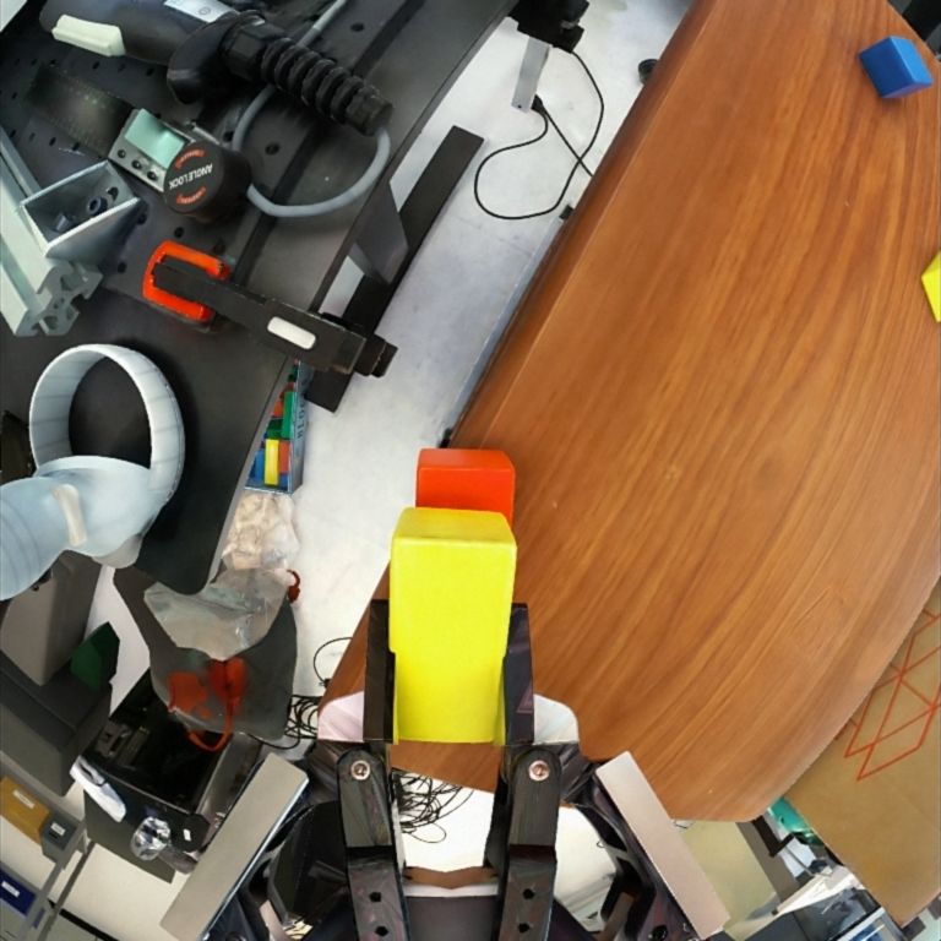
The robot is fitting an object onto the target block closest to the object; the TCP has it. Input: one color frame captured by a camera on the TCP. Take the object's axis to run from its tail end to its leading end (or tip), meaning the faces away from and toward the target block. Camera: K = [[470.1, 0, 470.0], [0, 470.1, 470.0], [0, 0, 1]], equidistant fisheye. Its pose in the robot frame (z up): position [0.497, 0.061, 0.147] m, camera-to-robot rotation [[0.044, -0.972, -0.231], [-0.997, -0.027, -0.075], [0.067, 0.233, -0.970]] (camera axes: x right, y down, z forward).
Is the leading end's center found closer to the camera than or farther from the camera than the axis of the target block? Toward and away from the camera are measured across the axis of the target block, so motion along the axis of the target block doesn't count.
Farther
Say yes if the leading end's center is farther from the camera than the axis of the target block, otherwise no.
Yes
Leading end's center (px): x=447, y=604
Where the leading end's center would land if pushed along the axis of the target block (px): x=447, y=591
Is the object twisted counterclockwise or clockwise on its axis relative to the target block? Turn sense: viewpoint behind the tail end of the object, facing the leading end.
Clockwise
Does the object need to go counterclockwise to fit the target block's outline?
Yes
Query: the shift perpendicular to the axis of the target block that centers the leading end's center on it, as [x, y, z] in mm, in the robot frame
[10.5, -4.3, 0.0]
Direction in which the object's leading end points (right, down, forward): [-0.05, -0.16, 0.98]
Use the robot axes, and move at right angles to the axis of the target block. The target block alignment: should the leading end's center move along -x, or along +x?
+x
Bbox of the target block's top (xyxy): [414, 465, 516, 641]
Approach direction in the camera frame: [-0.07, -0.23, 0.97]
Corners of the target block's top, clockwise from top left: x=414, y=465, x=516, y=468, x=502, y=641, x=414, y=640
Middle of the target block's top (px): x=461, y=561
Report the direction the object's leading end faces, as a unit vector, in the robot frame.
[-0.07, -0.02, -1.00]
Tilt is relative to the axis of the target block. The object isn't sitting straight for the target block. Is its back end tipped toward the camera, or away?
Toward
